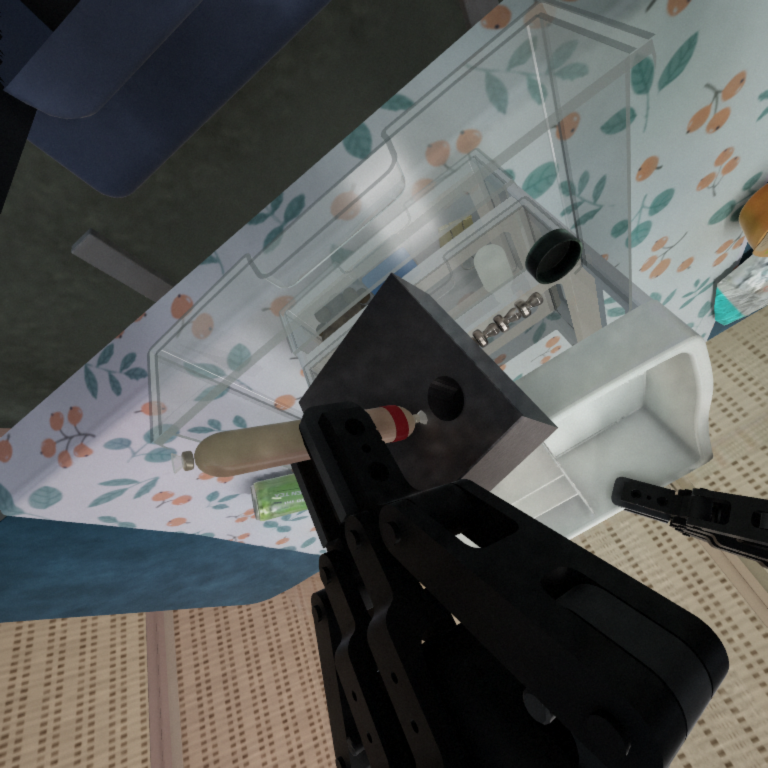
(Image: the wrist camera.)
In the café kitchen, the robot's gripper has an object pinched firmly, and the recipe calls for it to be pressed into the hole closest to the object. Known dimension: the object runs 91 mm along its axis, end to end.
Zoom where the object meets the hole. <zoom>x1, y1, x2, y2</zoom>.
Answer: <zoom>350, 350, 510, 510</zoom>
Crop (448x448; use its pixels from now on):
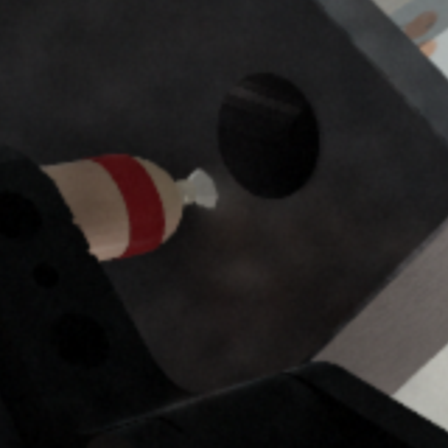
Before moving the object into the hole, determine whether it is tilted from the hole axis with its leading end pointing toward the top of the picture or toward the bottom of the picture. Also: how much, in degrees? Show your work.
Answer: Leading end at [204, 188]
20 mm back along its center line: [90, 209]
If it were straight, that would be at [111, 166]
The difference has a component of 47.8 px toward the bottom of the picture
At about 7.49 px/mm, that's 47.8 / 7.49 = 6.4 mm
Its tail end leans asin(6.4 / 20) = 19° that way, so its leading end points toward the top of the picture
Answer: 19° up
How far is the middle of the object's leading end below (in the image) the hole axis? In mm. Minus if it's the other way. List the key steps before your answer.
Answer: Leading end at [204, 188], hole at [266, 134]
Gap along the axis ≈ 1.0 mm
Pushed straight in, it lands at [208, 189]
Its miss has a component of 67.4 px toward the bottom of the picture
Scale that way ≈ 6.98 px/mm
Offset = 67.4 / 6.98 = 9.7 mm
Answer: 9.7
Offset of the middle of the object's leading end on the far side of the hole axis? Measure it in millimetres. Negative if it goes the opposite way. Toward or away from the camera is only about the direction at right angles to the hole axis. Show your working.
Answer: Leading end at [204, 188], hole at [266, 134]
Gap along the axis ≈ 1.0 mm
Pushed straight in, it lands at [208, 189]
Its miss has a component of 41.8 px further from the camera
Scale that way ≈ 5.57 px/mm
Offset = 41.8 / 5.57 = 7.5 mm
Answer: 7.5
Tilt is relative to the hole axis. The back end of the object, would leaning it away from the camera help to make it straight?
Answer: No
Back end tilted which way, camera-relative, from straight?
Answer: Away from the camera.
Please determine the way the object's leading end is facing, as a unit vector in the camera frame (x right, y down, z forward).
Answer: [0.82, -0.09, 0.56]
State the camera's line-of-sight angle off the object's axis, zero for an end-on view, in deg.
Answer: 51
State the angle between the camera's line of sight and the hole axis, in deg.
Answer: 37
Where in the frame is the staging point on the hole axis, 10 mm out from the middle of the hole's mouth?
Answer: [223, 121]
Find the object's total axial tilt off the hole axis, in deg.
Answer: 20
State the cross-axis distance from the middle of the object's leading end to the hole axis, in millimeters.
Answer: 12.2
